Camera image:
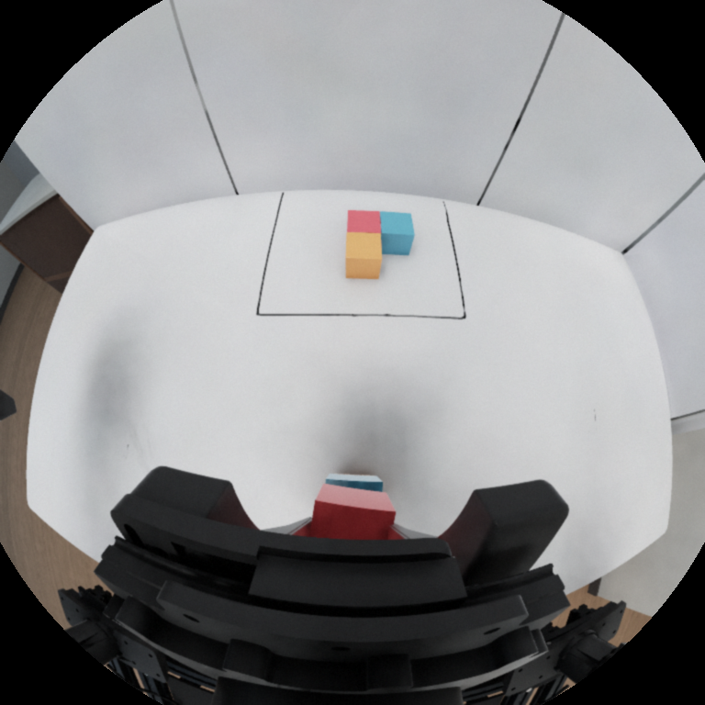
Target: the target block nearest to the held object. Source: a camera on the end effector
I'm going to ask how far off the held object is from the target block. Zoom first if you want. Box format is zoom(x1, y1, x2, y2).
zoom(300, 450, 430, 580)
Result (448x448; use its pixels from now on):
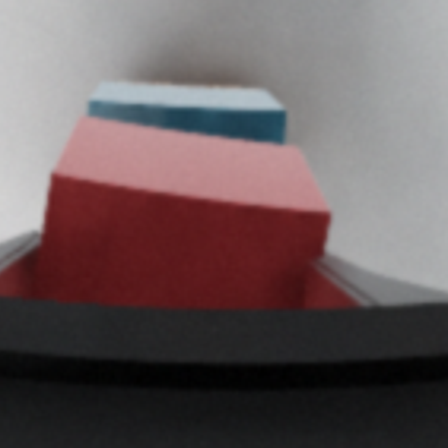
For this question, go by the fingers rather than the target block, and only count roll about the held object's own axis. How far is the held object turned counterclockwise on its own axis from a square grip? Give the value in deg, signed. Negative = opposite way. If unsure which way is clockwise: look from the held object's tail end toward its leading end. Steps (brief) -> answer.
Across its leading end, its midline runs from [63, 213] to [280, 244]
Square in the fingers, that would run from [62, 225] to [281, 233]
So it's rolled about 7° clockwise
So: -7
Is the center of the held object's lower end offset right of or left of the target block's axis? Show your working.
Leading end at [171, 231], target block at [181, 200]
Gap along the axis ≈ 18.5 mm
Pushed straight on, it lands at [171, 209]
Its miss has a component of 10.4 px left
Scale that way ≈ 5.02 px/mm
Offset = 10.4 / 5.02 = 2.1 mm
So: Left
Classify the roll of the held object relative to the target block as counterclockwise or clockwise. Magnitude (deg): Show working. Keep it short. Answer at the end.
Across its leading end, its midline runs from [63, 213] to [280, 244]
Matched to the target block, that would run from [62, 223] to [281, 235]
So it's rolled about 6° clockwise
So: 6° clockwise
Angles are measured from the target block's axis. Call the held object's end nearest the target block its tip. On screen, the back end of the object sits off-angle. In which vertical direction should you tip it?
Up
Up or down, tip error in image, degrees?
Up 5°
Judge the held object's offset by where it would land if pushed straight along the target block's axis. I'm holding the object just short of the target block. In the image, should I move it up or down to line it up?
up
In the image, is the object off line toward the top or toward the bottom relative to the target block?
Toward the bottom
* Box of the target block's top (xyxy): [76, 99, 287, 292]
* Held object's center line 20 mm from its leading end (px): [170, 270]
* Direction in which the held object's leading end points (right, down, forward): [0.00, 0.25, 0.97]
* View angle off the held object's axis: 20°
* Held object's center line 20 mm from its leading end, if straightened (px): [172, 261]
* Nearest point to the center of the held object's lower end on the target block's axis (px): [183, 221]
